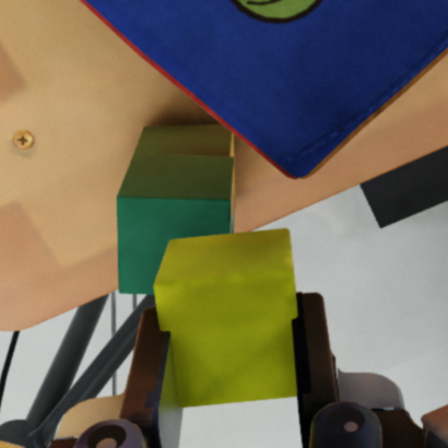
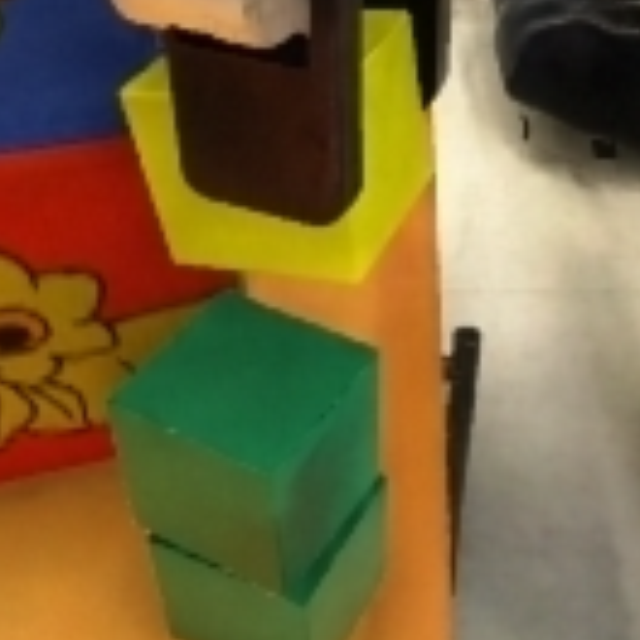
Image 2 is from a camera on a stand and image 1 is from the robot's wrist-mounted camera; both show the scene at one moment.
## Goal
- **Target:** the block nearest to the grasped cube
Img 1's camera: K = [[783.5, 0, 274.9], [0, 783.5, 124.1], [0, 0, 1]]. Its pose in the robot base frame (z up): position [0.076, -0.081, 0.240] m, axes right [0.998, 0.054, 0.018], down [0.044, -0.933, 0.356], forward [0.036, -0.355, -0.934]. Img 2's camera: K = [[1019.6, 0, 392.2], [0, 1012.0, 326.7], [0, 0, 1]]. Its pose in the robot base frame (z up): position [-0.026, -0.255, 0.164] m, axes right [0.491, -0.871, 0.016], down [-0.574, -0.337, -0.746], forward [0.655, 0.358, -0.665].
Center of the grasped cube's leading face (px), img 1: (235, 289)
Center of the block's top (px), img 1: (173, 248)
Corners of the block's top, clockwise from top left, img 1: (115, 195), (231, 200), (227, 298), (117, 294)
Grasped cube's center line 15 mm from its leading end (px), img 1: (233, 316)
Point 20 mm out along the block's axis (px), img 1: (164, 290)
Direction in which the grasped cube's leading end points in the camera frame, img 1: [-0.02, -0.21, 0.98]
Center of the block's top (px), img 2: (245, 371)
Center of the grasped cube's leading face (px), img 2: (307, 219)
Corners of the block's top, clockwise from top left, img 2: (100, 397), (224, 285), (383, 347), (271, 478)
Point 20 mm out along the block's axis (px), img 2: (233, 265)
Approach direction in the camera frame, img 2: [-0.02, 0.75, 0.67]
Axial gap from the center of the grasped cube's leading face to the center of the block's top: 17.2 mm
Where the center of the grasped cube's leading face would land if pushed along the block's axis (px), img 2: (311, 308)
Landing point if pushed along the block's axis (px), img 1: (237, 252)

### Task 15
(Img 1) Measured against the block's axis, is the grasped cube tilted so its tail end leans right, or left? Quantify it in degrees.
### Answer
1 degree left

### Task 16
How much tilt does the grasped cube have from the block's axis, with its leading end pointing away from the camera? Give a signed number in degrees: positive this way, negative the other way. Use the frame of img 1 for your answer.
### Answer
+9

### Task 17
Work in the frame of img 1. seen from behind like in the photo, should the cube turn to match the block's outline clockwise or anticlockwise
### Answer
clockwise

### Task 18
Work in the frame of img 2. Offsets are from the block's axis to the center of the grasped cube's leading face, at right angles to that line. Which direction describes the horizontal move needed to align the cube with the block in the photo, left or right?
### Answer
Left

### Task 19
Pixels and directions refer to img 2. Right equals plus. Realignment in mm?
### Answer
-10.6 mm
